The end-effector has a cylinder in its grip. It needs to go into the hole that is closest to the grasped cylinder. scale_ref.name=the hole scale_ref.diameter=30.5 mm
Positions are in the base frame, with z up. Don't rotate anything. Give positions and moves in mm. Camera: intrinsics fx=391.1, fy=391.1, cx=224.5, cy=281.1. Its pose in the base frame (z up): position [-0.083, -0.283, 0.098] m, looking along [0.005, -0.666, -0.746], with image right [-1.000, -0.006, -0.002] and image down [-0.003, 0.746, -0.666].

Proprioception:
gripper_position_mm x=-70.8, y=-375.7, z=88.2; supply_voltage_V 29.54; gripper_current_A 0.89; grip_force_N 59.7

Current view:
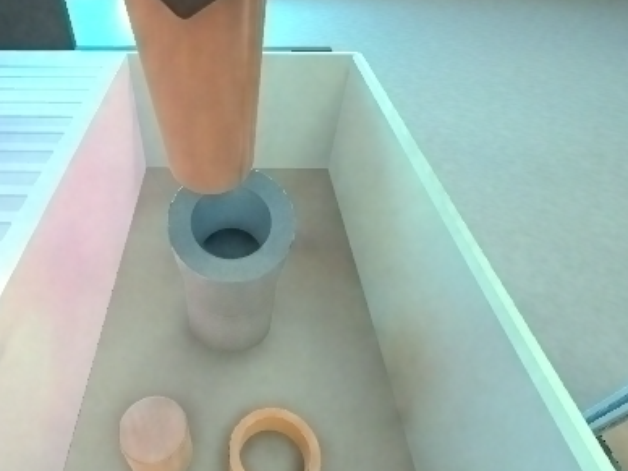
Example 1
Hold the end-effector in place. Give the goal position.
x=-70.8, y=-375.7, z=88.2

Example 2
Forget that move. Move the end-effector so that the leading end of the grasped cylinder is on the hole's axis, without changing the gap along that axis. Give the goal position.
x=-77.7, y=-361.0, z=81.6
